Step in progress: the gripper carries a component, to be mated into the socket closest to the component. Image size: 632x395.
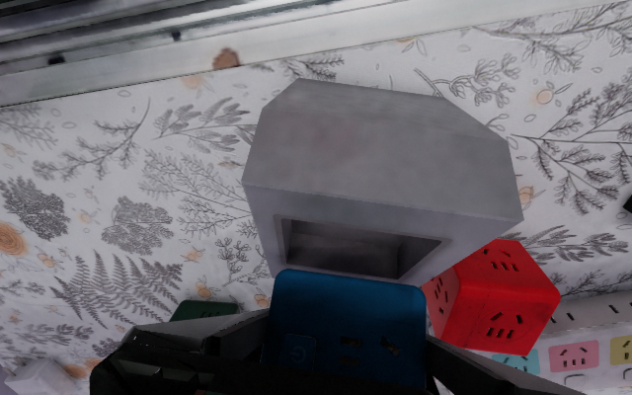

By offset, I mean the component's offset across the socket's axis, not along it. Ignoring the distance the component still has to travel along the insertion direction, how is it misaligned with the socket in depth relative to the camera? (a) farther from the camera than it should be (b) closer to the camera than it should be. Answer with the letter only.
a
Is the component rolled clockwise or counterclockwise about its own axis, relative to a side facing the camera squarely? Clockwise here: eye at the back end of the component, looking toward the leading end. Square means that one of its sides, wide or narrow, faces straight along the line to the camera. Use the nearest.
clockwise
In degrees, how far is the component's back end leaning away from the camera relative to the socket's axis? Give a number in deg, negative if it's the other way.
8
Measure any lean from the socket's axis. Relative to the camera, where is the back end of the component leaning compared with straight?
Away from the camera
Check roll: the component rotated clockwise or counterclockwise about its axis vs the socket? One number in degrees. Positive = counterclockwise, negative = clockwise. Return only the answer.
3
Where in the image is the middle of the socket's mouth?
(349, 254)
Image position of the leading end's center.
(345, 283)
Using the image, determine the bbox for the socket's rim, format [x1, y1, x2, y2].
[280, 217, 443, 279]
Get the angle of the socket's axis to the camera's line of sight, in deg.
71
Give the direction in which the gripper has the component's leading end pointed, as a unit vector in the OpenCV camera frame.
[0.14, -0.93, 0.35]
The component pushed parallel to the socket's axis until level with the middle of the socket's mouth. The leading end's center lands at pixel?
(348, 258)
